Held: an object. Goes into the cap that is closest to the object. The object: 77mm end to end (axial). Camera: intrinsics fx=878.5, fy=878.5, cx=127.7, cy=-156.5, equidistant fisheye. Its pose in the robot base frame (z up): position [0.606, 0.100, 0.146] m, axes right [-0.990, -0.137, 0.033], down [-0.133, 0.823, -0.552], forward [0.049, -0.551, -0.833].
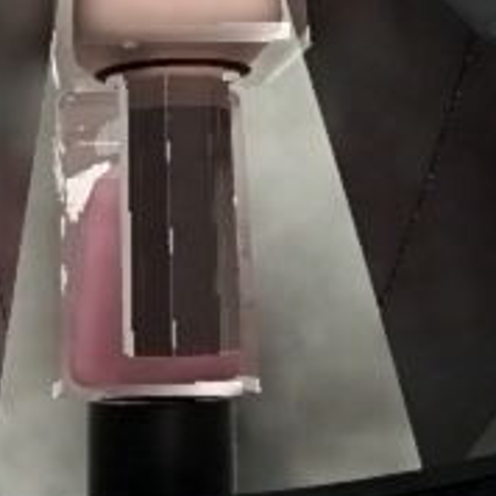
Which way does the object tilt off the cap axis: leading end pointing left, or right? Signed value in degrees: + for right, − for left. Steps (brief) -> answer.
Leading end at x=182, y=351
30 mm back along its center line: x=174, y=91
If it were straight, that would be at x=175, y=99
The difference has a component of 1.7 px left
At about 8.57 px/mm, that's 1.7 / 8.57 = 0.2 mm
Its back end leans asin(0.2 / 30) = 0° that way
Final answer: 0

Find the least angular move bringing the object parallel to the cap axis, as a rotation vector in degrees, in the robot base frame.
[7, 1, -1]

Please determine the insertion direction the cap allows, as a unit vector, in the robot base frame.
[-0.15, 0.99, 0.00]

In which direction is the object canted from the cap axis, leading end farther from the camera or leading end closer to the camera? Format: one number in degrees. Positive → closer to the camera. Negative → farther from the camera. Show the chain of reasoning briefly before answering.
If it were straight, the object would be seen about 90° from end-on
It's seen about 83° from end-on
Its back end leans 90 - 83 = 7° closer to the camera, so its leading end points farther from the camera
Final answer: -7

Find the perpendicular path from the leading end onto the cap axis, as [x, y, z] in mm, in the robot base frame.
[2.1, 0.3, -6.0]

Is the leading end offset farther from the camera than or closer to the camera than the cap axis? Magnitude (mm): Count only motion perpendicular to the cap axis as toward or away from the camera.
Can't tell exactly from this view: probably between 23.0 mm closer and 5.0 mm farther. A closer look or another angle would help.
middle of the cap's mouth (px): x=160, y=398
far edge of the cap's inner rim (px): x=160, y=396
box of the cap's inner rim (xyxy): [98, 395, 222, 401]
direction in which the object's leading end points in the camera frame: [0.02, 0.90, -0.44]
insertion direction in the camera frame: [0.01, 0.83, -0.55]
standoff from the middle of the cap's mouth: 5.6 mm
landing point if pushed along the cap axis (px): x=183, y=400
